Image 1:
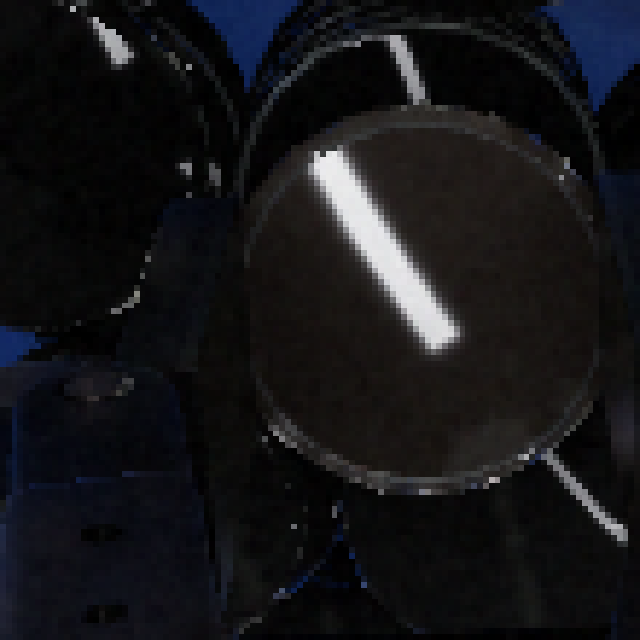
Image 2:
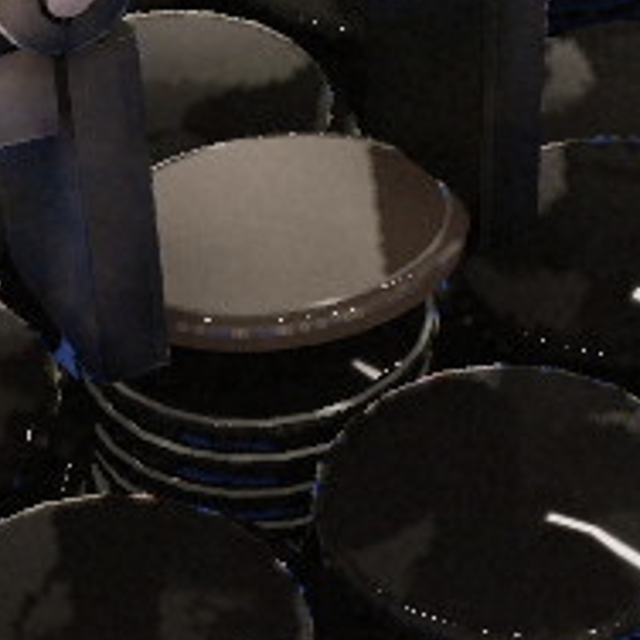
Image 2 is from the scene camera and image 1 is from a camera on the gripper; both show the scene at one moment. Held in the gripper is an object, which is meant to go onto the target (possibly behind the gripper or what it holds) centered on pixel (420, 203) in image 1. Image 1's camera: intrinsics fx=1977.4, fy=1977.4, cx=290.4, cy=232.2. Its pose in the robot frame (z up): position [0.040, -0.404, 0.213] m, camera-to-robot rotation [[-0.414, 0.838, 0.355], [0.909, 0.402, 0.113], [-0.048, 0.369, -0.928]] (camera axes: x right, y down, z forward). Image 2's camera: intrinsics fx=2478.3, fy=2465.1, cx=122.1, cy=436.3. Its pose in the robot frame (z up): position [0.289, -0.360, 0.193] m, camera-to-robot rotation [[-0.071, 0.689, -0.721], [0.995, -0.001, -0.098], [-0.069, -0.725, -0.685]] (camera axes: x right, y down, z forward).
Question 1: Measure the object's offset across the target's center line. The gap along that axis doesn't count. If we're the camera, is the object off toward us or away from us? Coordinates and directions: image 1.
away from us
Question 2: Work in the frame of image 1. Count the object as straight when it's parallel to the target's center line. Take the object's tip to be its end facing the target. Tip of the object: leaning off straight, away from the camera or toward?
Away
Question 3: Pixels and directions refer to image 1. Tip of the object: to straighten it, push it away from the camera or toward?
Toward
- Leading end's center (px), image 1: [421, 297]
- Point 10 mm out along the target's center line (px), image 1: [421, 242]
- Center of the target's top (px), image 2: [253, 293]
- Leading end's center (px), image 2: [274, 248]
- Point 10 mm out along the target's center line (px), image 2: [250, 214]
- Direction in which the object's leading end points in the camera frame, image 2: [0.14, 0.82, 0.56]
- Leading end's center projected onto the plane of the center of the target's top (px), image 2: [276, 326]
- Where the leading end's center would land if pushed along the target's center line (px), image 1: [420, 257]
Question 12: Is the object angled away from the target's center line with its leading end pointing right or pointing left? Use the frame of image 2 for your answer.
Right
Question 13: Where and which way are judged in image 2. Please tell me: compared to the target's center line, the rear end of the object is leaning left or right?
Left
